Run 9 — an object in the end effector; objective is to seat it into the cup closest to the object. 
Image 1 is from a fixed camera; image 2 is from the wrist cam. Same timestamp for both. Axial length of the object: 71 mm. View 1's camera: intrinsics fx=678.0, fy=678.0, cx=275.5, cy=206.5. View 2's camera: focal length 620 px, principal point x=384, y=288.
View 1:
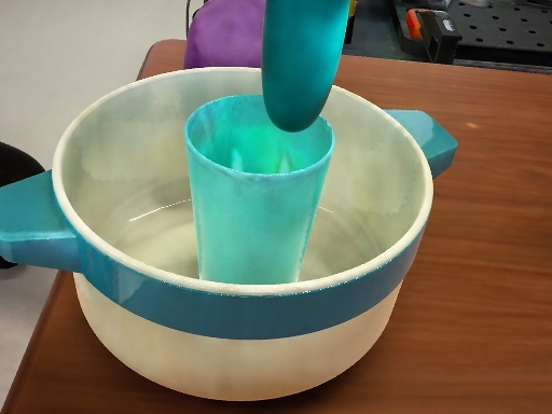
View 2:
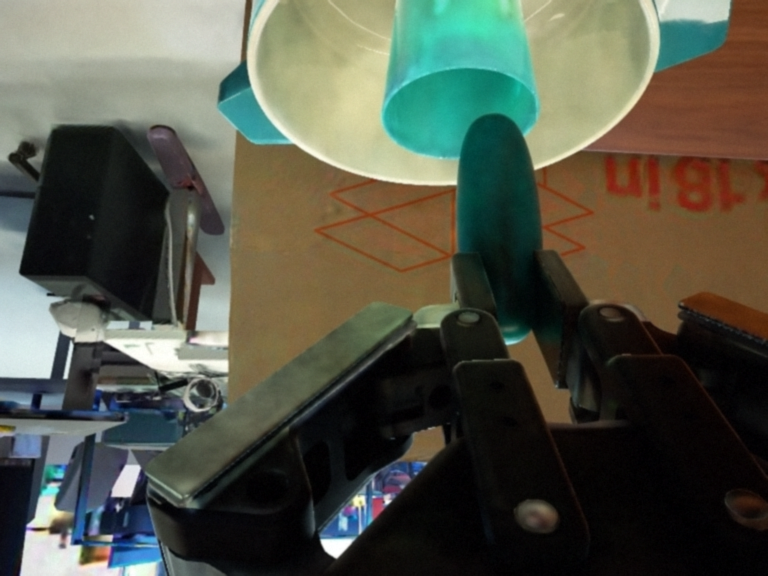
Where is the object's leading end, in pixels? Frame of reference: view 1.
x=290, y=127
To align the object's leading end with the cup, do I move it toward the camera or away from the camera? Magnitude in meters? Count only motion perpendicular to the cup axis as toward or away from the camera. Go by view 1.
toward, 0.0025 m
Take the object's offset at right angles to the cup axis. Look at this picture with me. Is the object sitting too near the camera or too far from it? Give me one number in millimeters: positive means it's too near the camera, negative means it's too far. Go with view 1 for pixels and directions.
-2.5 mm
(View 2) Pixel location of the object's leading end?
x=491, y=119
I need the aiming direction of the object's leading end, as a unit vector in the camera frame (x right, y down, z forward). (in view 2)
[0.01, -0.95, 0.32]
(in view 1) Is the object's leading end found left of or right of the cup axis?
right
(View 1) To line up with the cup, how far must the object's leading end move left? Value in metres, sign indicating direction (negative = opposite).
0.0094
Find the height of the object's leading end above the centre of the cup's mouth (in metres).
0.0013 m
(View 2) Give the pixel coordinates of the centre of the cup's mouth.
x=459, y=118
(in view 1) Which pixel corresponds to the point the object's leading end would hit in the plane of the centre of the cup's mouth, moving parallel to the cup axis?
x=289, y=130
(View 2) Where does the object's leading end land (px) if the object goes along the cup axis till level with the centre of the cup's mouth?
x=491, y=115
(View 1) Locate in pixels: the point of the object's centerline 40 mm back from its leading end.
x=305, y=9
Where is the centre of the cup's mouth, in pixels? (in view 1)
x=260, y=131
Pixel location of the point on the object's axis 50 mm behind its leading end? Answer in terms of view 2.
x=500, y=271
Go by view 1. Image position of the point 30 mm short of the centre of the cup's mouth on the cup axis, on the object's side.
x=268, y=45
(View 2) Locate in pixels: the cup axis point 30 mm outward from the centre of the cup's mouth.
x=462, y=205
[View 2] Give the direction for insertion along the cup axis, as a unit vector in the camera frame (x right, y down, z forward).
[0.01, -0.94, 0.33]
